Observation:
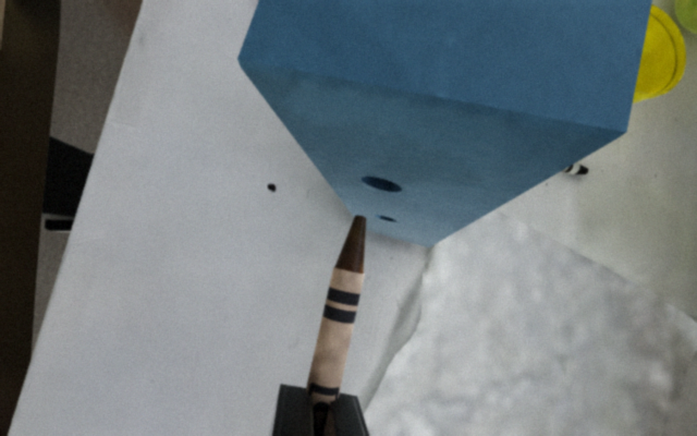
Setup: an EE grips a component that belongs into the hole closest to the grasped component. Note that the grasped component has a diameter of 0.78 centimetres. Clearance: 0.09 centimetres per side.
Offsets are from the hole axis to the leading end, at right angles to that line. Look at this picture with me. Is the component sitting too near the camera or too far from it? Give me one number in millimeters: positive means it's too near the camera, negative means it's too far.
-8 mm

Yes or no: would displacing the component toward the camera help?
Yes

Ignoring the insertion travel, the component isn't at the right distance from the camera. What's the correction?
Bring it closer to the camera.

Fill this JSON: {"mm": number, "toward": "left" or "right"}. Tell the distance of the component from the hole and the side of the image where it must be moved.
{"mm": 3, "toward": "right"}

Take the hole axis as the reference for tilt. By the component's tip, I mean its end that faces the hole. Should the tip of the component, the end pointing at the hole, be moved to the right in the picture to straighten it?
Yes

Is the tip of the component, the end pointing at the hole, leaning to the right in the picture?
No
